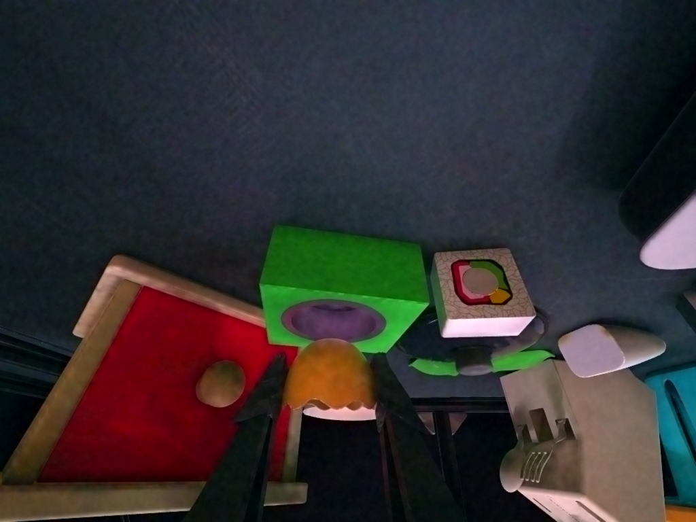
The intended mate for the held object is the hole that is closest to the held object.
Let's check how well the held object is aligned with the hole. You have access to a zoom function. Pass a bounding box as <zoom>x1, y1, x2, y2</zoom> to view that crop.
<zoom>260, 290, 440, 470</zoom>
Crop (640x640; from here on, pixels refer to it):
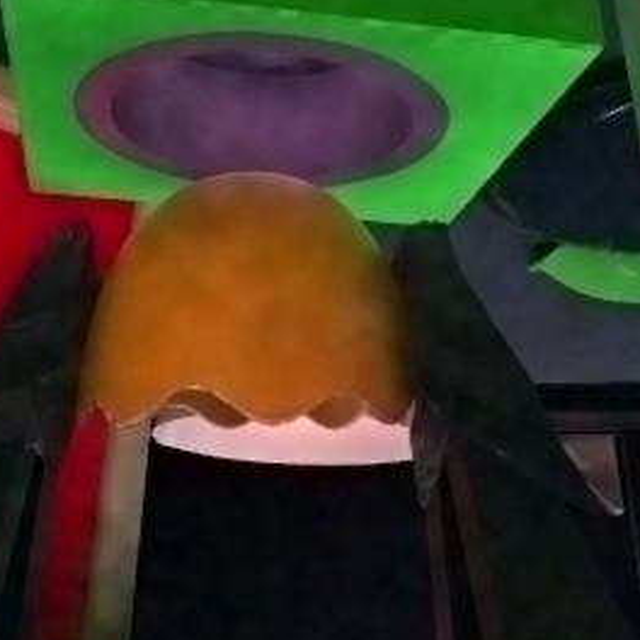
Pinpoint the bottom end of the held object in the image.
(255, 176)
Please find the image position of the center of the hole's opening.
(261, 122)
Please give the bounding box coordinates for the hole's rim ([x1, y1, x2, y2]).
[110, 51, 412, 178]
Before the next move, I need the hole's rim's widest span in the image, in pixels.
303
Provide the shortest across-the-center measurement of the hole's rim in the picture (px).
125
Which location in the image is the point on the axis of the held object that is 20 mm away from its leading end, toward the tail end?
(249, 331)
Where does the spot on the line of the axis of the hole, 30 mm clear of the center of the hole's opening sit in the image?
(247, 349)
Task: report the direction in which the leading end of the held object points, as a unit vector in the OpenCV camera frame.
[0.01, -0.87, 0.49]
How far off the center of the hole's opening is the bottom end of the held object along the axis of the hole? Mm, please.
6.8 mm
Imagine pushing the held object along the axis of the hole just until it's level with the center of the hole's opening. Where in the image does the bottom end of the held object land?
(258, 130)
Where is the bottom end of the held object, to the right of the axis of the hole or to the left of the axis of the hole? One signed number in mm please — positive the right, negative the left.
-0.4
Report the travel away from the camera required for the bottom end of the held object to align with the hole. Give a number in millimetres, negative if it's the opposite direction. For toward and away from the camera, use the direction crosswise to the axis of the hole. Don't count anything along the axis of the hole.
-2.8
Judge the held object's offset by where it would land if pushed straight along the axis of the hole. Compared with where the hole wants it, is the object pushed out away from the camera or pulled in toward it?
Pushed out
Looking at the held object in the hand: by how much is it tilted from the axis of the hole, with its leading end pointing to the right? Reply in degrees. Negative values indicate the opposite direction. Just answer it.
-1
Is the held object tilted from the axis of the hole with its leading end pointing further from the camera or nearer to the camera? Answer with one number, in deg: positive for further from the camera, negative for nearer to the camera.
-7
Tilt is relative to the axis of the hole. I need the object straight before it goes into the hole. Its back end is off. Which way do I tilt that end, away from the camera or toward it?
Toward the camera.
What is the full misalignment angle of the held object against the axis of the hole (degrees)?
8
